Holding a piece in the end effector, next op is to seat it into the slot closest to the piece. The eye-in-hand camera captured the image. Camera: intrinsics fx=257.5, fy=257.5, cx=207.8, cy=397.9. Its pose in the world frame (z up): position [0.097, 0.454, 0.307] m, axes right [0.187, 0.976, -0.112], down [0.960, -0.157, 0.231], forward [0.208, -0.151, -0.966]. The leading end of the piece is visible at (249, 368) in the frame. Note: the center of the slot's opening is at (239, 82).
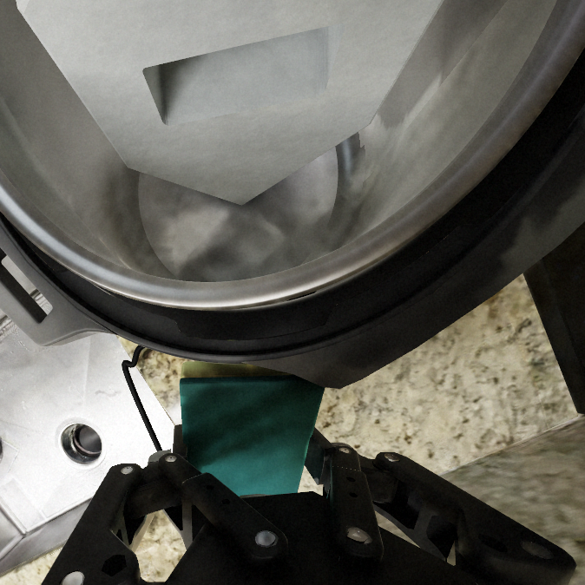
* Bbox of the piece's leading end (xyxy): [178, 356, 329, 383]
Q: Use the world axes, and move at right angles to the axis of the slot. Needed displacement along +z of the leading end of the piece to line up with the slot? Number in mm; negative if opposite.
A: 0
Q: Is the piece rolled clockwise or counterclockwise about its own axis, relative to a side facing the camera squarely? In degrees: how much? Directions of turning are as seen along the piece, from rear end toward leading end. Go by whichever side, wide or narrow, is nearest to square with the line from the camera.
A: 12.6° clockwise
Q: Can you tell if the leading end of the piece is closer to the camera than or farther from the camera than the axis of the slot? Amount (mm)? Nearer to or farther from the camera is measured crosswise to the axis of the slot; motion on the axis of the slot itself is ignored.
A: 0 mm
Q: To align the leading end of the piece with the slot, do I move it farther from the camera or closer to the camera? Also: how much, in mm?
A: 0 mm
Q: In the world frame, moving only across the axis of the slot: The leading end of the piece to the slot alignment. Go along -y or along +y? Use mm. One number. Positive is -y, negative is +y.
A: 0
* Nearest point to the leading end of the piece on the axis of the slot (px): (249, 368)
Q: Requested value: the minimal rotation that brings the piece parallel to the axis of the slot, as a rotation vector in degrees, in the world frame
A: [-2, -19, 6]
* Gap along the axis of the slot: 113 mm
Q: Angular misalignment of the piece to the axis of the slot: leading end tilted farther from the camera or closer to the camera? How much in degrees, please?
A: 18.6° closer
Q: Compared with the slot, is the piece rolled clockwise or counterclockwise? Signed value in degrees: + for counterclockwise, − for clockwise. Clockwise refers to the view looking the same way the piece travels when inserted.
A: -9.8
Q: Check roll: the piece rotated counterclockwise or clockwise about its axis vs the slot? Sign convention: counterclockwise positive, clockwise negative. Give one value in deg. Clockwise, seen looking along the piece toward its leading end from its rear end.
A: -9.8
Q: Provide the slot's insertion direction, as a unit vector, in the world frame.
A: [-0.99, 0.12, 0.00]
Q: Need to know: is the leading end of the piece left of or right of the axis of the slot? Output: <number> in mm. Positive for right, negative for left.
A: 0
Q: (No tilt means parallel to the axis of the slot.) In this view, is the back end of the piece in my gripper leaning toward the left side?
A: Yes
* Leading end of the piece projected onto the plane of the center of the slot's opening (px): (239, 83)
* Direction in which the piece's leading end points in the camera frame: [-0.01, -0.85, -0.53]
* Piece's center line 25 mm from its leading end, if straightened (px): (251, 416)
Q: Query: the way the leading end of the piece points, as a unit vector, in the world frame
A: [-0.92, 0.21, 0.32]
